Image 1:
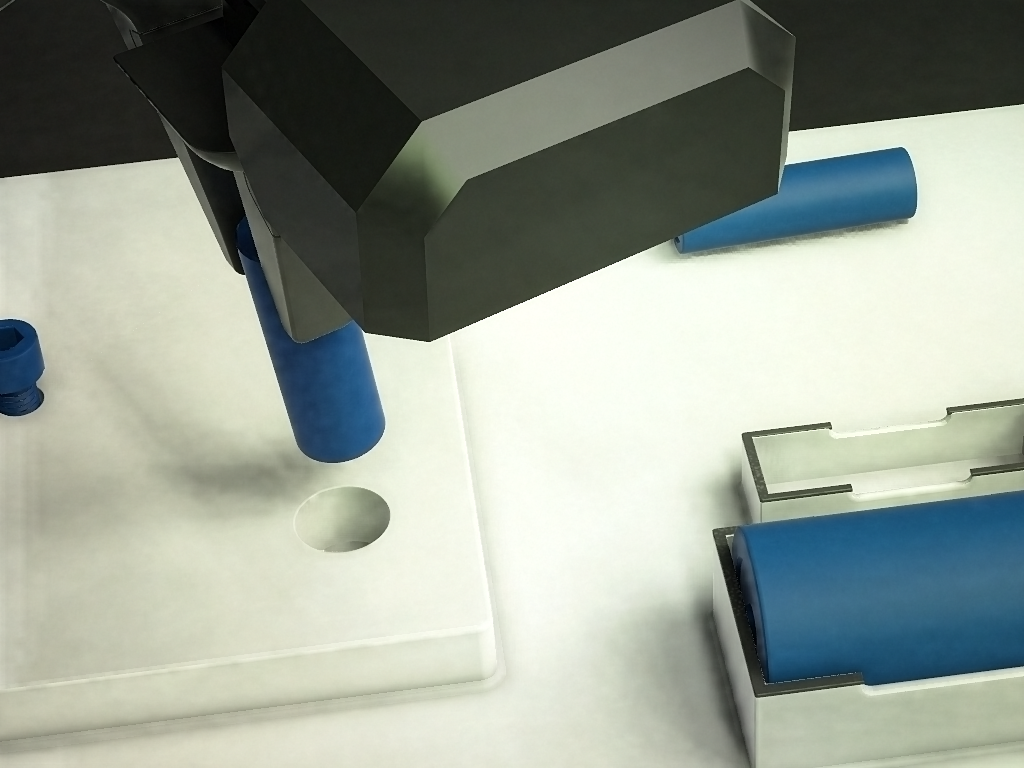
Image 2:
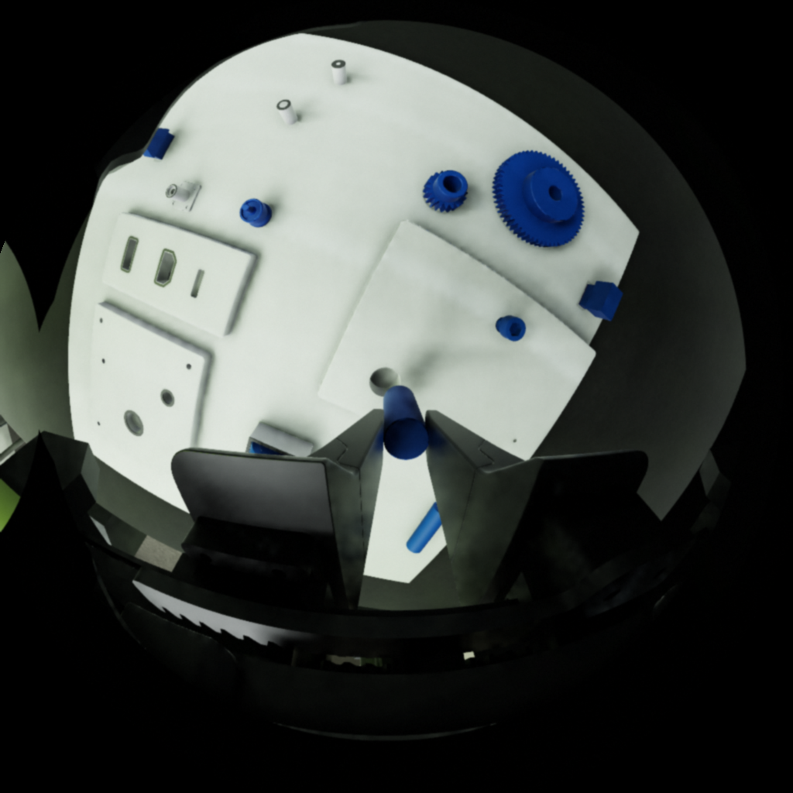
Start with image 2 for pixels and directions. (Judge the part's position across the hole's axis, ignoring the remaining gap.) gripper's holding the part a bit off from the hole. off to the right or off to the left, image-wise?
to the right
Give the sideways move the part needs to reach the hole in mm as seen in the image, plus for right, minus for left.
-5 mm
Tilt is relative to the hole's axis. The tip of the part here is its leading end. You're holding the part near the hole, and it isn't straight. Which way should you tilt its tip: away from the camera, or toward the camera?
toward
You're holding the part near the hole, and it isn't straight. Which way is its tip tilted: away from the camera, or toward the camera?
away
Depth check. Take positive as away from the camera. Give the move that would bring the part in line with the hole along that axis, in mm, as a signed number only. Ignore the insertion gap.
-6
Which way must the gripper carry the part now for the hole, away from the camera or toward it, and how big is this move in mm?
Toward the camera, 6 mm.
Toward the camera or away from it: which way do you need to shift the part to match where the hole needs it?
Toward
